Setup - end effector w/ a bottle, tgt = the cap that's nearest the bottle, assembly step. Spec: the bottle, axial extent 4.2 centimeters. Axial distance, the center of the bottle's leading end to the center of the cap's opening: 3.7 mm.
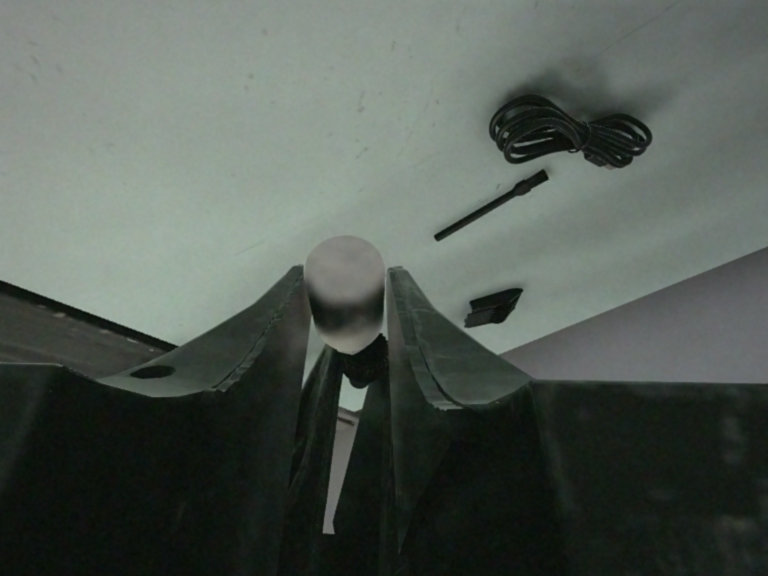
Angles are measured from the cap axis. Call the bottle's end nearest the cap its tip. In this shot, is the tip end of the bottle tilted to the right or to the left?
It's tilted to the right.
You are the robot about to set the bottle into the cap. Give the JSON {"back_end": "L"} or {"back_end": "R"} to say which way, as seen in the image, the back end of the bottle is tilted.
{"back_end": "L"}
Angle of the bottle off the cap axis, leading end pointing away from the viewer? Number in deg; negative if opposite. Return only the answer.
+7
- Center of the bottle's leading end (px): (350, 337)
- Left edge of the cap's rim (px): (344, 343)
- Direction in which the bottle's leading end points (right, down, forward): [-0.02, 0.50, 0.87]
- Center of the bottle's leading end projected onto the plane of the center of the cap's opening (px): (349, 343)
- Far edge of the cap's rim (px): (368, 328)
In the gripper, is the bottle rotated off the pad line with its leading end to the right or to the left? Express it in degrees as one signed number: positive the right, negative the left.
+1
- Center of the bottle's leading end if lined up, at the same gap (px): (366, 340)
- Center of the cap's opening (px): (365, 346)
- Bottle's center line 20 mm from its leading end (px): (347, 306)
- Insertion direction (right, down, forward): [-0.12, 0.59, 0.80]
